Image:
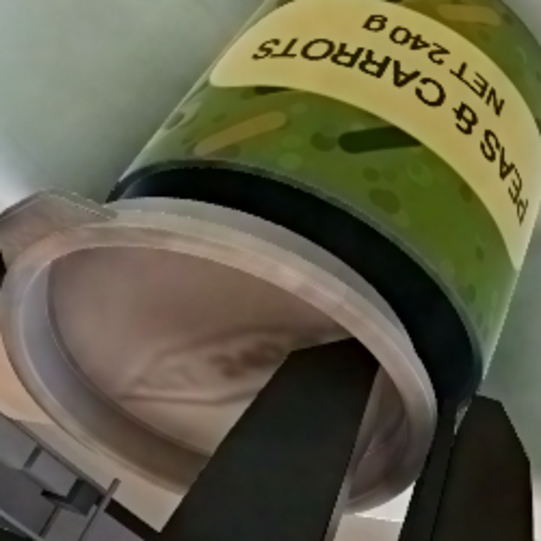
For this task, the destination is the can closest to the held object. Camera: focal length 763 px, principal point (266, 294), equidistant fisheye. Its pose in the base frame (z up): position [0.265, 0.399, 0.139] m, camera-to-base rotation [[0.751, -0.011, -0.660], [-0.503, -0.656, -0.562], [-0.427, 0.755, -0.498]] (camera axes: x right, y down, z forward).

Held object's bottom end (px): (223, 353)
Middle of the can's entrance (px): (281, 317)
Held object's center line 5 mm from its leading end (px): (212, 380)
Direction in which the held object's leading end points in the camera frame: [0.26, -0.71, 0.65]
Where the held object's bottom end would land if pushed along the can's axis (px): (251, 303)

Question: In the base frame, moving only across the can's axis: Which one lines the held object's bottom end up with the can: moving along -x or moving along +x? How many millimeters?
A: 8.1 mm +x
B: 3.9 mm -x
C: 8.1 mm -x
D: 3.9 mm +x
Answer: D

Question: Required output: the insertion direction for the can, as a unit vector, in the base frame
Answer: [0.00, 0.00, -1.00]

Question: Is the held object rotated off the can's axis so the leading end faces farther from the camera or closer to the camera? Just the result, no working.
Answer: Farther

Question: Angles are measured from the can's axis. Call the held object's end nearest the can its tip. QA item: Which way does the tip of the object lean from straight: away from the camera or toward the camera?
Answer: The tip leans 11° away from the camera.

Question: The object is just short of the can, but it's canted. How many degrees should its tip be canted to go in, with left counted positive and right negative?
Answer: -7°

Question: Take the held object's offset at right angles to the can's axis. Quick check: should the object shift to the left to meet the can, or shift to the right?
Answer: It should shift to the right.

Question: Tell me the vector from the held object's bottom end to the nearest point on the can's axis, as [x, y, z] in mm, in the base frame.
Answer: [3.9, -3.1, 0.0]
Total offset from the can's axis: 5.0 mm
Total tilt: 13°
